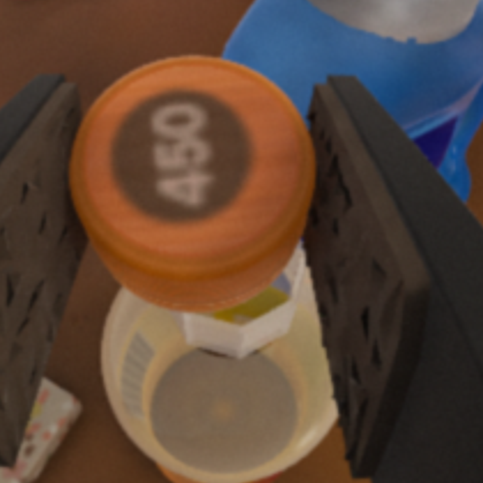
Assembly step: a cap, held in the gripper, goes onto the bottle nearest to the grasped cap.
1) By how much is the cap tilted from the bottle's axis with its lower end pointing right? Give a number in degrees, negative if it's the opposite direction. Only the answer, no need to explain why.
0
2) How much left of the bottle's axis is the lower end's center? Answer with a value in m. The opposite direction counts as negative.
0.0059
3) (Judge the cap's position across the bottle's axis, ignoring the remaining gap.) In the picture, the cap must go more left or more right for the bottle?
More right
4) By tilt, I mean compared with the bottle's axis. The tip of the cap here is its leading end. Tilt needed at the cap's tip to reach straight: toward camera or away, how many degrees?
Toward, 9°
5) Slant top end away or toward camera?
away
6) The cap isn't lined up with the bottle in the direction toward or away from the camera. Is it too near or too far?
Too far
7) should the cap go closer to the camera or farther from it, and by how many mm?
closer to the camera, 1.2 mm
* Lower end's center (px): [196, 209]
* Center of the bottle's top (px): [233, 261]
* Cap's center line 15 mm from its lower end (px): [191, 166]
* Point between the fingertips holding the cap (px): [195, 161]
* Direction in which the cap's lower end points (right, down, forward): [0.03, 0.48, 0.88]
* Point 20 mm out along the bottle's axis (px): [236, 203]
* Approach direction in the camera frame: [0.03, 0.60, 0.80]
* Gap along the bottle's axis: 0.0163 m
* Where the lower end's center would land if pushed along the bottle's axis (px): [199, 255]
